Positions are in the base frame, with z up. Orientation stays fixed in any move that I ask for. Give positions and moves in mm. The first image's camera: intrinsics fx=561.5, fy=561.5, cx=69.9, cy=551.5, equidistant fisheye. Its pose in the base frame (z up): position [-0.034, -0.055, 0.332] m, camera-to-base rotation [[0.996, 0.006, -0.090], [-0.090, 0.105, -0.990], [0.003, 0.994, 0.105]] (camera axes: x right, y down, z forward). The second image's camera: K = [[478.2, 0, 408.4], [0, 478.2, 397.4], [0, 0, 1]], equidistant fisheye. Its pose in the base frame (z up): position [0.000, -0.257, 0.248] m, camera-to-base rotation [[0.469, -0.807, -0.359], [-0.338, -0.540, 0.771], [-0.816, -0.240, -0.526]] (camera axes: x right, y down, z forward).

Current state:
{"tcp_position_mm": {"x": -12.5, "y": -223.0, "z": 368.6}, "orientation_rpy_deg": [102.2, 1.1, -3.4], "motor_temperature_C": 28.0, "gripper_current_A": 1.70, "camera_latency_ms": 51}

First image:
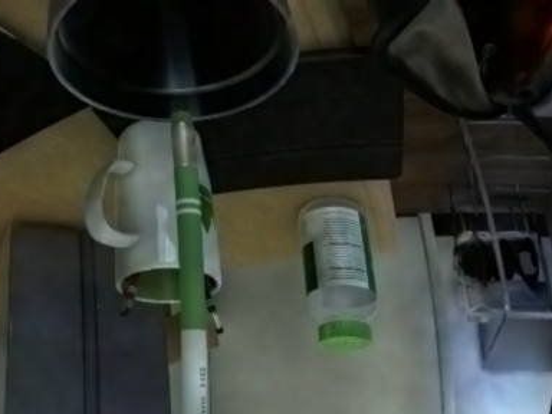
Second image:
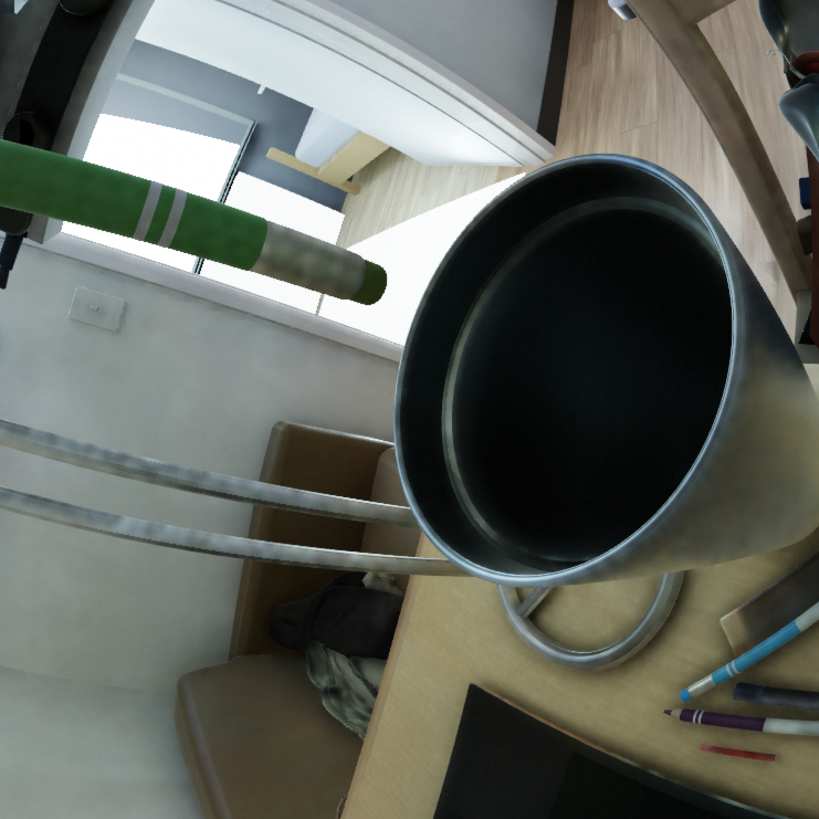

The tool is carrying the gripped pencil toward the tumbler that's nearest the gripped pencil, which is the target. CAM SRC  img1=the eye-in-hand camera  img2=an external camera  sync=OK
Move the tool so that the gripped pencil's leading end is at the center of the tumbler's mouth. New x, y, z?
{"x": -12.4, "y": -224.5, "z": 340.6}
